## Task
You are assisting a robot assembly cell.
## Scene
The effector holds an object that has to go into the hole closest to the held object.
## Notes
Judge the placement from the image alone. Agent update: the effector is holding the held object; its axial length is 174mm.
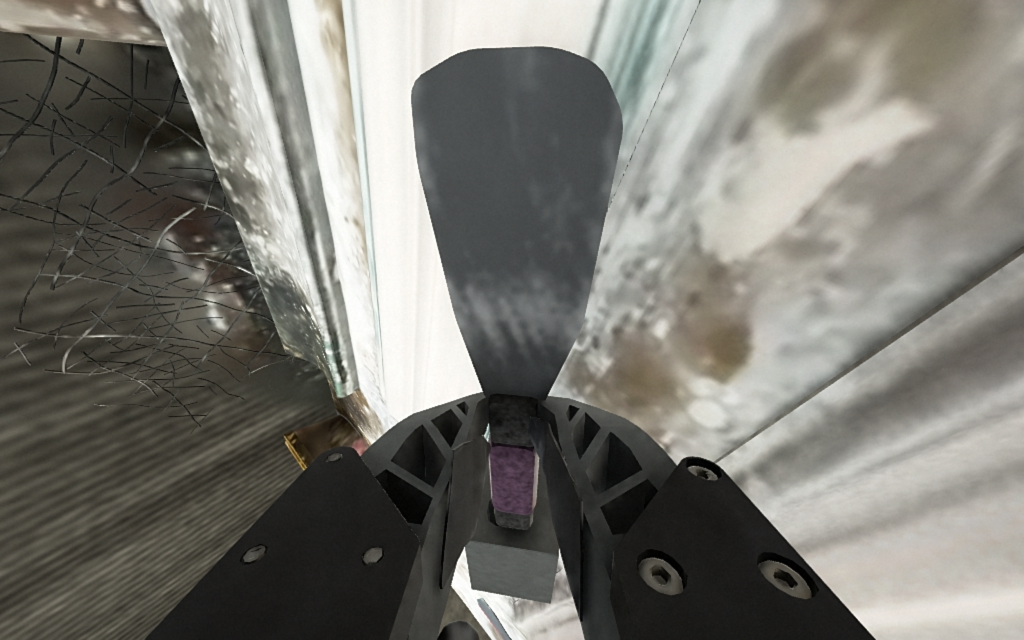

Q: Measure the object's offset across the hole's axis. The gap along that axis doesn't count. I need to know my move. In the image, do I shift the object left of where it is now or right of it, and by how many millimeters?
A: Left of it, 2 mm
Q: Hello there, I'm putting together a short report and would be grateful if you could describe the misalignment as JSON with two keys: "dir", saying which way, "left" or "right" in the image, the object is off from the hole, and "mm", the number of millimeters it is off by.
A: {"dir": "right", "mm": 2}
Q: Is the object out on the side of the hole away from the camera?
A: No
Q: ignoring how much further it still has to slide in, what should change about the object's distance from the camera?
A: make it farther
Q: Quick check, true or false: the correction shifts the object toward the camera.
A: False
